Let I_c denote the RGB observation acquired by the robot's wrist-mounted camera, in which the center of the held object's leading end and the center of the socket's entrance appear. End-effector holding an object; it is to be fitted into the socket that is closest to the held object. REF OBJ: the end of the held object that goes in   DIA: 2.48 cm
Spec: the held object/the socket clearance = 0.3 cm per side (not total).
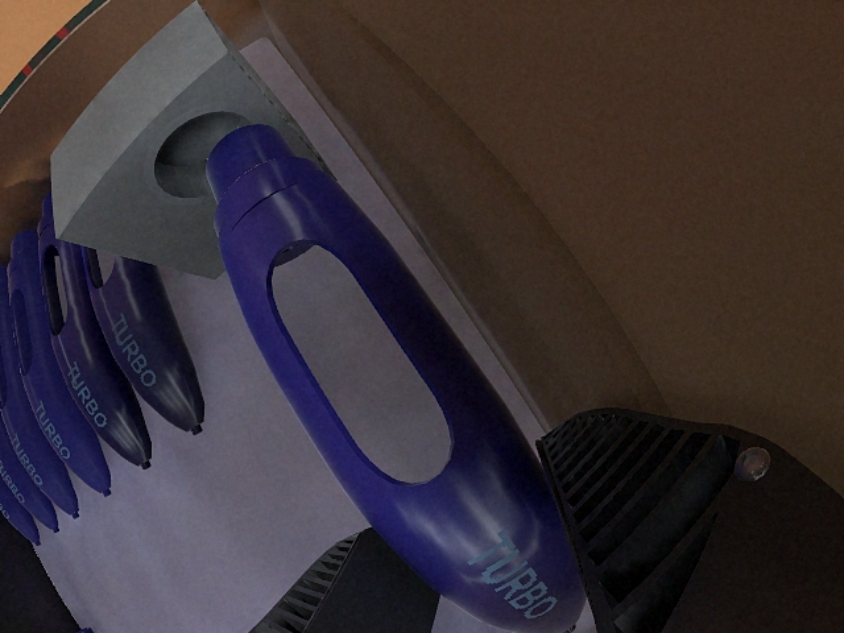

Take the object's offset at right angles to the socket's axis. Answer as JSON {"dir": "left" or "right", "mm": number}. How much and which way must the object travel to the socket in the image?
{"dir": "left", "mm": 9.7}
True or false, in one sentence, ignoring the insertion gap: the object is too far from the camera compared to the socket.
True, it is too far from the camera.
